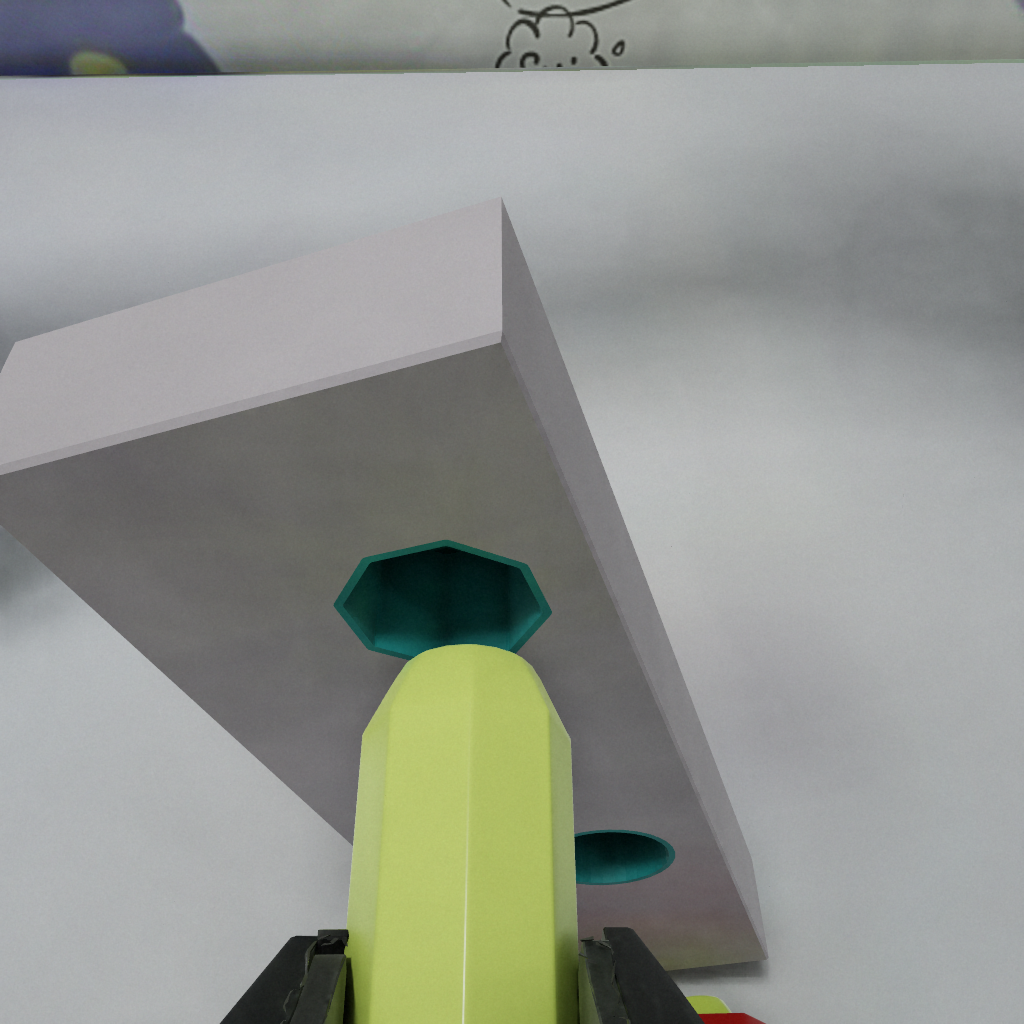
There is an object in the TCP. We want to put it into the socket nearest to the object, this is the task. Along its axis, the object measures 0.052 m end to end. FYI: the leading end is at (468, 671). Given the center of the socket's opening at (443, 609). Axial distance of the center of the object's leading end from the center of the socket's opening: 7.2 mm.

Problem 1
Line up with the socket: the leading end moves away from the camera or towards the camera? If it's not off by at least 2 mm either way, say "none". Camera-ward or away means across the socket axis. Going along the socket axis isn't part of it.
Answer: none
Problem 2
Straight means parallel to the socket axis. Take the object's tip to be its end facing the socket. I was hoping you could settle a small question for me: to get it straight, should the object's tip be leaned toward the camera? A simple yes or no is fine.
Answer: No
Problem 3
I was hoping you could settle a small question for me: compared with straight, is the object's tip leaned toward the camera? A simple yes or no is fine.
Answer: Yes
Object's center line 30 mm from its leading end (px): (461, 1001)
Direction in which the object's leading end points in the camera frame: [0.00, -0.83, 0.56]
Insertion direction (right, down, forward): [-0.01, -0.75, 0.66]
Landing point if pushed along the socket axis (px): (470, 612)
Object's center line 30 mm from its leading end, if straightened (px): (462, 990)
